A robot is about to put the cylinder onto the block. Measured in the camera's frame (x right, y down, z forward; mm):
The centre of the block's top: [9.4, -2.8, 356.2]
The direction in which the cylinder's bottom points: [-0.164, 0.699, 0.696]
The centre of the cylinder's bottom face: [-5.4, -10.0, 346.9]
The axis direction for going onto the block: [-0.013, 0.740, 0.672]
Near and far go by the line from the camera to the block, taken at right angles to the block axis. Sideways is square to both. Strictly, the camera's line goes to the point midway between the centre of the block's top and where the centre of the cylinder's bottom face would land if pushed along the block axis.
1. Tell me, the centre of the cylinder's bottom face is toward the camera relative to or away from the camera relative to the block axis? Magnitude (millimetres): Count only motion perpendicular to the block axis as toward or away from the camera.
Toward, 2.3 mm
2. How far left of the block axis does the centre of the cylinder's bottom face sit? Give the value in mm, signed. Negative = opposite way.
14.9
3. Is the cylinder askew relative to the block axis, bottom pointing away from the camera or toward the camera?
Away
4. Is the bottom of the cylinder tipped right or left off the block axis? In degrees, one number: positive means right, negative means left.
-9
